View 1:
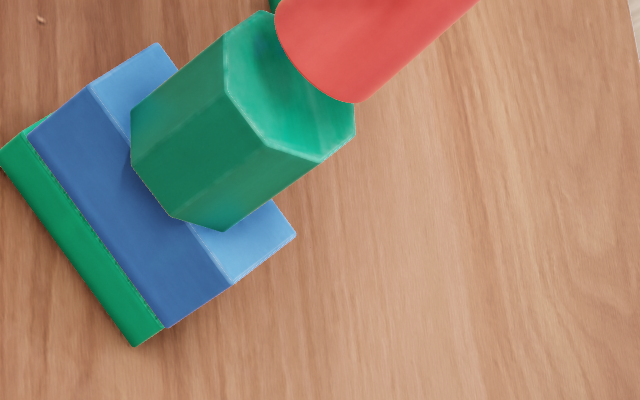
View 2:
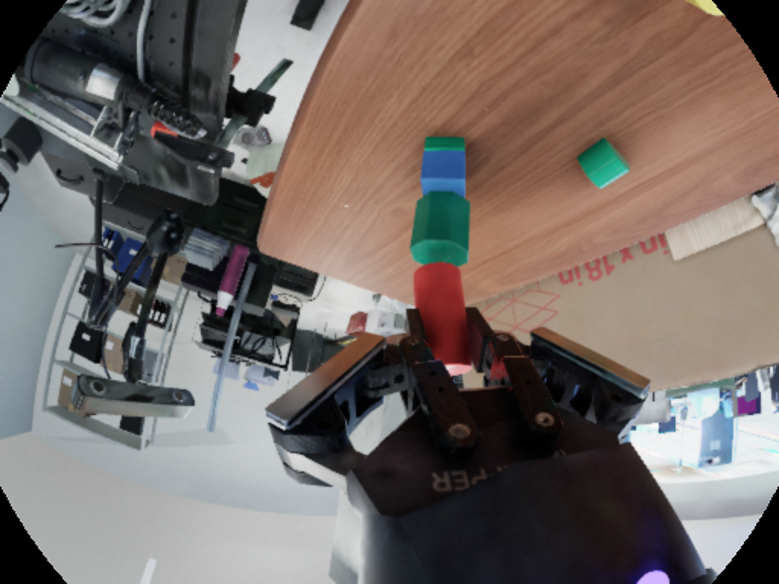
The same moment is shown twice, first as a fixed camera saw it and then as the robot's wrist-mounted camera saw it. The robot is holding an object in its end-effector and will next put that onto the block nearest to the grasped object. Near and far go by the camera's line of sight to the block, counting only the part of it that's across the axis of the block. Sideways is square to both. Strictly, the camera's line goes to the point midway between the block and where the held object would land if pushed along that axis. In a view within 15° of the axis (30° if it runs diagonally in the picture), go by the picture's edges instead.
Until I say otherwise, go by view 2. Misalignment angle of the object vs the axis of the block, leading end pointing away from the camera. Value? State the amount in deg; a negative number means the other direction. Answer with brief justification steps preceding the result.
If it were straight, the object would be seen about 64° from end-on
It's seen about 59° from end-on
Its tail end leans 64 - 59 = 5° nearer to the camera, so its leading end points further from the camera
Answer: 5

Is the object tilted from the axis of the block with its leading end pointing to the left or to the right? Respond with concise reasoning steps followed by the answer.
Leading end at (437, 274)
50 mm back along its center line: (443, 352)
If it were straight, that would be at (428, 354)
The difference has a component of 14.2 px to the right
At about 1.78 px/mm, that's 14.2 / 1.78 = 8.0 mm
Its tail end leans asin(8.0 / 50) = 9° that way, so its leading end points to the left
Answer: left

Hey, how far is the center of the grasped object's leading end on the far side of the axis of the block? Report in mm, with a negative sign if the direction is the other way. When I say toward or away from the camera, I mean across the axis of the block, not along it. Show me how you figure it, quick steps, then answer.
View 2: leading end at (437, 274), block at (439, 256)
View 1: leading end at (323, 50), block at (291, 84)
Let g be the gap along the axis, d the offset away from view 2's camera, and s the offset to the right in view 2
s ≈ -0.6 mm
In view 2 it looks 11.7 mm out along the axis: 0.87 g + 0.5 d = 11.7
In view 1 it looks -1.5 mm across the axis (down is positive): 0.99 d + 0.12 s = -1.5
Solving: g = 14.3 mm, d = -1.4 mm
Answer: -1.4
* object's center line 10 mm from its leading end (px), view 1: (352, 24)
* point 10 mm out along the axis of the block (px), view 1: (317, 64)
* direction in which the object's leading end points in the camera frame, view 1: [-0.64, 0.55, 0.54]
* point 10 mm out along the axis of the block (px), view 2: (438, 269)
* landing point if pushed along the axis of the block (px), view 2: (438, 255)
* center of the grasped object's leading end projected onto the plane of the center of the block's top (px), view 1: (286, 79)

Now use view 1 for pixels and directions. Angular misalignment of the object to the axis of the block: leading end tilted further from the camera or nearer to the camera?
nearer

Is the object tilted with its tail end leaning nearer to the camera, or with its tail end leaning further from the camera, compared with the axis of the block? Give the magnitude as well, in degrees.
further, 10°

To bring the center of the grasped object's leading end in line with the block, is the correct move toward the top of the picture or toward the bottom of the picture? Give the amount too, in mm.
down, 1.5 mm

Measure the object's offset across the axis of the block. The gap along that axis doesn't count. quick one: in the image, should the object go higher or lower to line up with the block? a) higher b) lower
b
